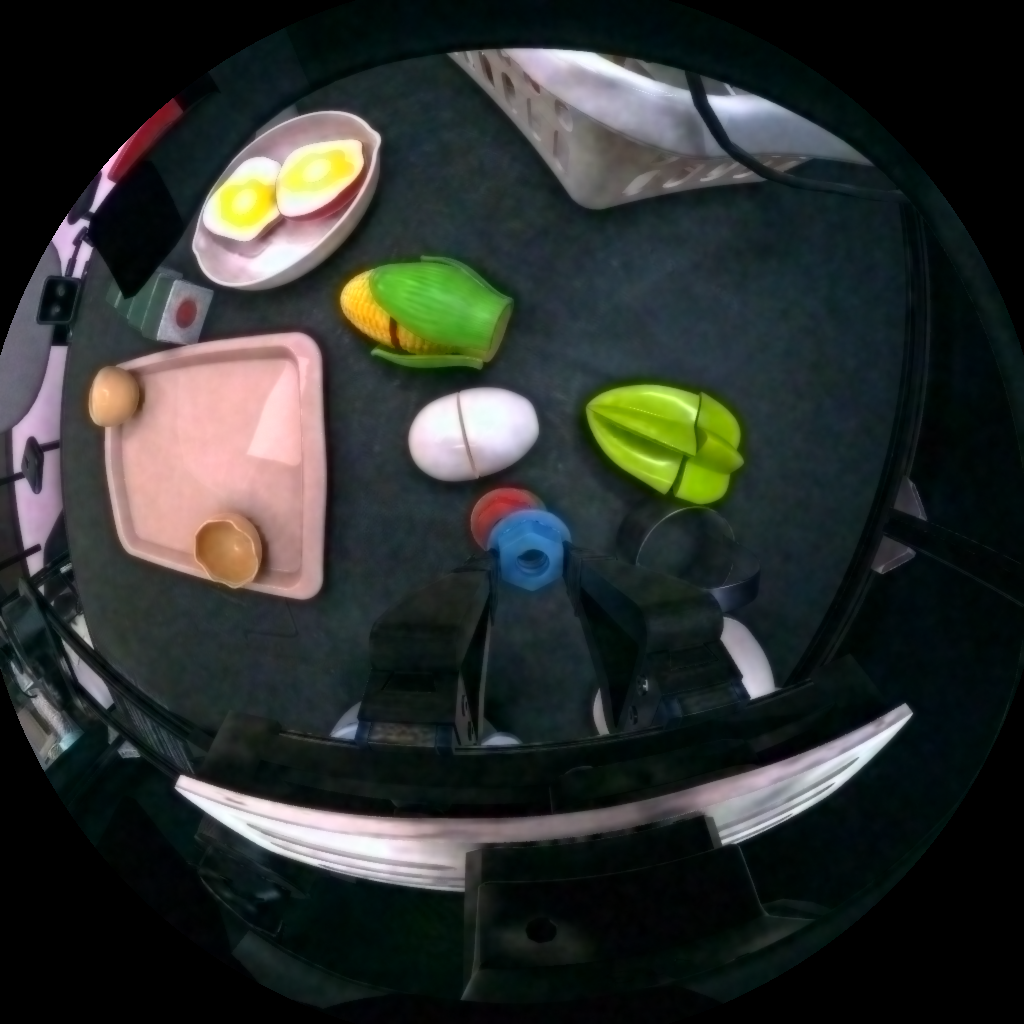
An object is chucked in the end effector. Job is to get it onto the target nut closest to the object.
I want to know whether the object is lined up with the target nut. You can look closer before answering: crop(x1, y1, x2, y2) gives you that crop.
crop(450, 450, 640, 640)
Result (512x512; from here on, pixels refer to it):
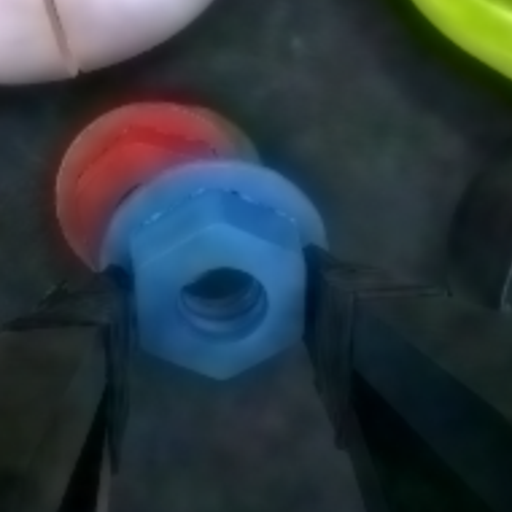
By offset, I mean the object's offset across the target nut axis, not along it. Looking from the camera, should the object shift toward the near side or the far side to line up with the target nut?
Near side
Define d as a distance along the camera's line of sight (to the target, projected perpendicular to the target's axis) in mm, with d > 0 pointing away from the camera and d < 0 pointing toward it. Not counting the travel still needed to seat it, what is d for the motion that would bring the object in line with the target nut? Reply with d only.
-2.5
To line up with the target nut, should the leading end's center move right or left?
Left
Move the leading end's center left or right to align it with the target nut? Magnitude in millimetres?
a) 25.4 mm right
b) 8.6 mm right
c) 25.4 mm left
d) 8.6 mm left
d
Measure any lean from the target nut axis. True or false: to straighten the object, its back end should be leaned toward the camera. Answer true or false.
true
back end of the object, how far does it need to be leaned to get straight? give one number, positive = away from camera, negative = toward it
-11°
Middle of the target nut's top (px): [155, 220]
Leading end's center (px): [214, 258]
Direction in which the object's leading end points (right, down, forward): [-0.04, -0.44, 0.89]
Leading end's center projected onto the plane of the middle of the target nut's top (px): [209, 229]
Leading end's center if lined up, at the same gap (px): [155, 247]
